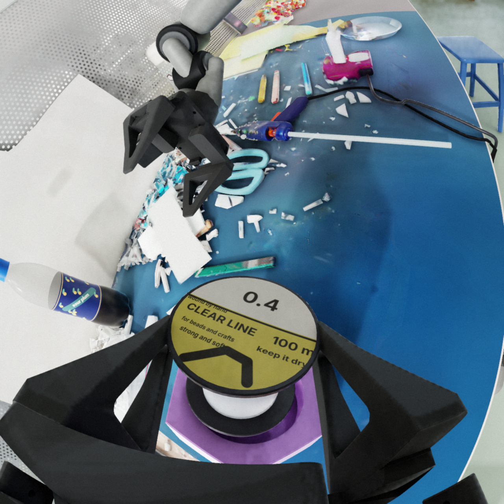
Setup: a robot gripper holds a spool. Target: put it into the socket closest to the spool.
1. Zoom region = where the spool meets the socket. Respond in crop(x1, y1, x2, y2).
crop(170, 280, 370, 480)
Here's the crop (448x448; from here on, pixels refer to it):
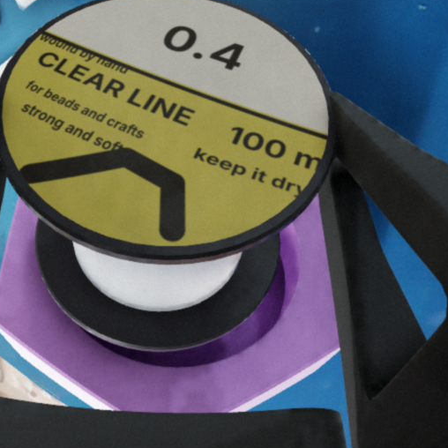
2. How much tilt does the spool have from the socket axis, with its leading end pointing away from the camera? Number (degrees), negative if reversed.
-1
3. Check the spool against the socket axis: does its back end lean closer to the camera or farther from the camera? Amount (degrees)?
Farther, 1°
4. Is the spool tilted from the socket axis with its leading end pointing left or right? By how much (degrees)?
Left, 1°
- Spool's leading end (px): [157, 238]
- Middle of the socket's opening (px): [175, 249]
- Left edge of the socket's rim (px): [51, 239]
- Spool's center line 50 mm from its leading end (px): [164, 137]
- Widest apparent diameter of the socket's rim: 249 px
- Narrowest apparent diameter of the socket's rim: 215 px
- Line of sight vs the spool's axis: 26°
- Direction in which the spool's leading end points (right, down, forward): [-0.06, 0.84, 0.54]
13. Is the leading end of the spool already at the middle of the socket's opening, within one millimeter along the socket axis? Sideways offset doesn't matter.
No
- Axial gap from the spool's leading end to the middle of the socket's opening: 7 mm
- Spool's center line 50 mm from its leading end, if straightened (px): [159, 139]
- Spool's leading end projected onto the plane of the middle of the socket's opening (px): [157, 249]
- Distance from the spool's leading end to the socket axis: 5 mm
